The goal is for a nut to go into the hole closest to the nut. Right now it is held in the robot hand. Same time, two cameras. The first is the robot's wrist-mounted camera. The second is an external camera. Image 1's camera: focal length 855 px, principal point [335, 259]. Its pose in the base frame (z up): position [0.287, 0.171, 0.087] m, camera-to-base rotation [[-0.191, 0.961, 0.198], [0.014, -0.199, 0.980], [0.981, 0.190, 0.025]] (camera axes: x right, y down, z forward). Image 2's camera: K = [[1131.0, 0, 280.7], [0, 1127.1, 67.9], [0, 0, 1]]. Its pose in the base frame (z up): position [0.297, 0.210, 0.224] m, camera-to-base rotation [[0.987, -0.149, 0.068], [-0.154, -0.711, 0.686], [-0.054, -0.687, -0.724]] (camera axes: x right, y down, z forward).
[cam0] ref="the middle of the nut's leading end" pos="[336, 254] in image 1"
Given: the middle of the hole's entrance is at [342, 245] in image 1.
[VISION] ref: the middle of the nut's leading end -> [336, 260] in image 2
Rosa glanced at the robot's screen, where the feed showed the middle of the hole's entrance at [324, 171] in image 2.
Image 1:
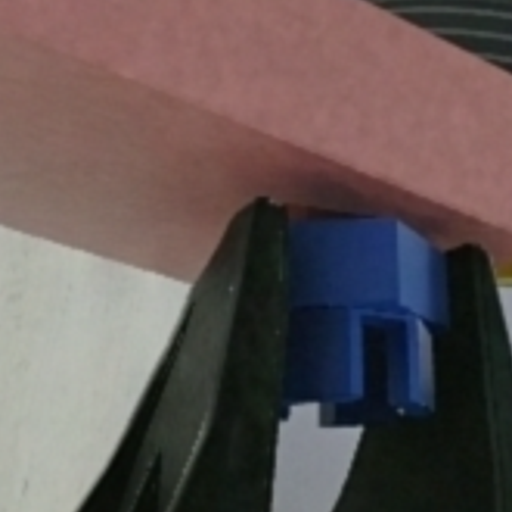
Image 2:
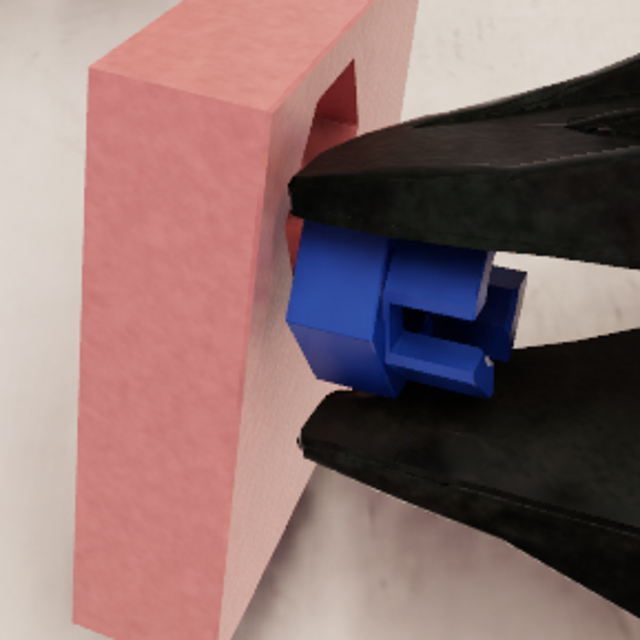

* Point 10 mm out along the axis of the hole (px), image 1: [332, 302]
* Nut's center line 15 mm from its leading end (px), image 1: [337, 352]
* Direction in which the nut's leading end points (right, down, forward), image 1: [-0.01, -0.94, 0.33]
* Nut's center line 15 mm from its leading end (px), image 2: [438, 281]
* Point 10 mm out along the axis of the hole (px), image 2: [389, 188]
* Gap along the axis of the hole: 6 mm
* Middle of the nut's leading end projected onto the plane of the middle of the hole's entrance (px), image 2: [294, 248]
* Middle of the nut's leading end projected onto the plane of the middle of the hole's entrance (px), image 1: [343, 216]
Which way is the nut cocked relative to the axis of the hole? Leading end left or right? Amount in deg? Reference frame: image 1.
11° left
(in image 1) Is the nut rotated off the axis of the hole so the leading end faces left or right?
Left
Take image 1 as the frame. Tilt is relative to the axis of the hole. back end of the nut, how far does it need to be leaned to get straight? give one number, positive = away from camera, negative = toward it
+2°
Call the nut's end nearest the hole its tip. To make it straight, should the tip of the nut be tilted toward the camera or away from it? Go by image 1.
The tip should be tilted 2° toward the camera.
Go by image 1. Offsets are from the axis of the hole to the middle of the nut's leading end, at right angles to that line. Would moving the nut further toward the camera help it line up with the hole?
No
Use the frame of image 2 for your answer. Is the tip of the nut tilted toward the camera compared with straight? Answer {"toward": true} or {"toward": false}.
{"toward": false}
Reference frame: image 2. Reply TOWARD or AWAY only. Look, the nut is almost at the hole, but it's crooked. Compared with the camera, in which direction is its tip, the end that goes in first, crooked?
AWAY
